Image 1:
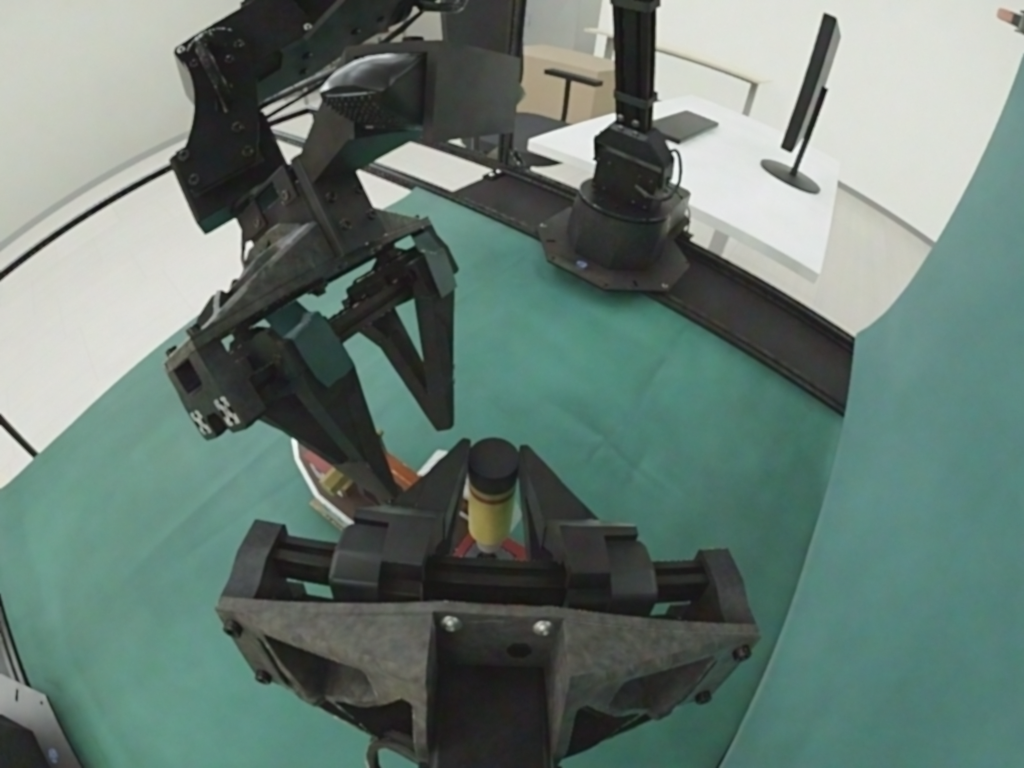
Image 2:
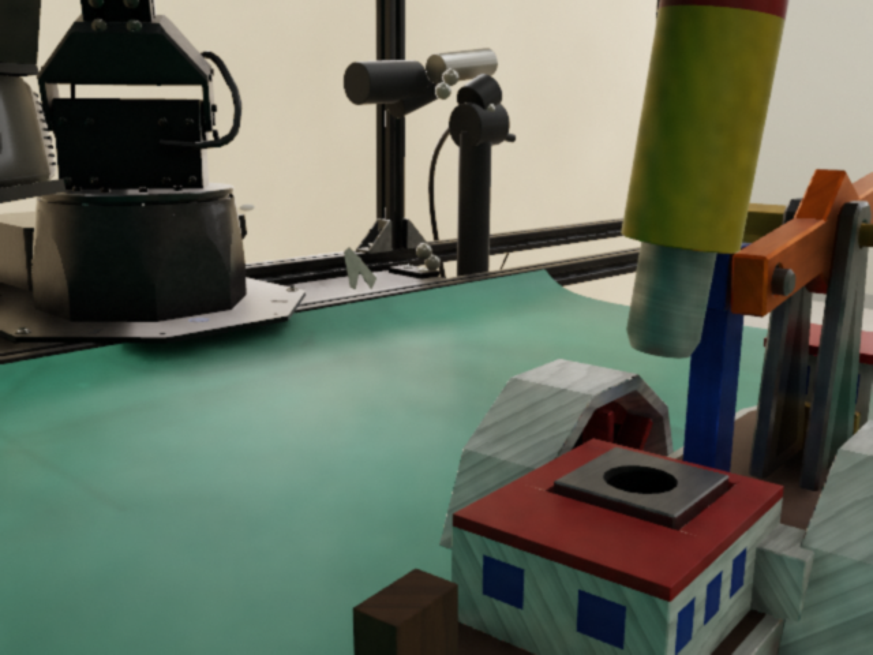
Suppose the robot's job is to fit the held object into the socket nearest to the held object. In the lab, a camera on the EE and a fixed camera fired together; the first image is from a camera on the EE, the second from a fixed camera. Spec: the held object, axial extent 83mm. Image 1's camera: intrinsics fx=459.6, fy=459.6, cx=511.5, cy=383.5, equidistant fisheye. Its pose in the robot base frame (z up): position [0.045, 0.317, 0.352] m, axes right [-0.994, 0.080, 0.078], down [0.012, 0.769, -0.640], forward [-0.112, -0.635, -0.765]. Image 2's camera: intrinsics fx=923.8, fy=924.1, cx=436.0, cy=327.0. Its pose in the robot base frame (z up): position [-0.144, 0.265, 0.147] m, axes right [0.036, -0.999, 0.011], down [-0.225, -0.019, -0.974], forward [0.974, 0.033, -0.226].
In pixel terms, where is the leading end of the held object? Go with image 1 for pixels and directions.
(489, 544)

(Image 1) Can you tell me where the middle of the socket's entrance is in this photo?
(487, 561)

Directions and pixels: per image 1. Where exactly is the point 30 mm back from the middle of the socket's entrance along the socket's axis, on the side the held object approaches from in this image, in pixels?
(488, 545)

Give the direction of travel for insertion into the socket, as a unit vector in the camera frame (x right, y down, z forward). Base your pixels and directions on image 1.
[-0.08, 0.64, 0.76]

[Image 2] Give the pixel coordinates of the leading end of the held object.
(660, 350)

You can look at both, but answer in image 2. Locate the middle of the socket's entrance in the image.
(640, 479)

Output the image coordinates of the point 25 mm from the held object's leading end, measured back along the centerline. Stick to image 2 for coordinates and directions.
(683, 221)

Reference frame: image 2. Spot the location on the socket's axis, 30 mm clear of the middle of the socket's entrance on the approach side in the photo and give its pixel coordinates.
(649, 333)

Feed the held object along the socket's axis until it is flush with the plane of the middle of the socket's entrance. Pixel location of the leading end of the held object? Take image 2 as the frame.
(651, 480)

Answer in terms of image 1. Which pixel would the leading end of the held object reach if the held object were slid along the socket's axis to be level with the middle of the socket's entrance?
(487, 558)

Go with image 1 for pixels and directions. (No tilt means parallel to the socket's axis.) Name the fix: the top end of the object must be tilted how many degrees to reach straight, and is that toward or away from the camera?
6 degrees toward the camera

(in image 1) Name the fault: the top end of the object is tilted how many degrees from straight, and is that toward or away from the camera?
6 degrees away from the camera

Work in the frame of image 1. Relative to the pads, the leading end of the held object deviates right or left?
Right

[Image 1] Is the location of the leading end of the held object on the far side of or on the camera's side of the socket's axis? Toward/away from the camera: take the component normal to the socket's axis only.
Far side

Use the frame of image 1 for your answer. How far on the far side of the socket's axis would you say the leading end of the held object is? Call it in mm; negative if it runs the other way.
2.2
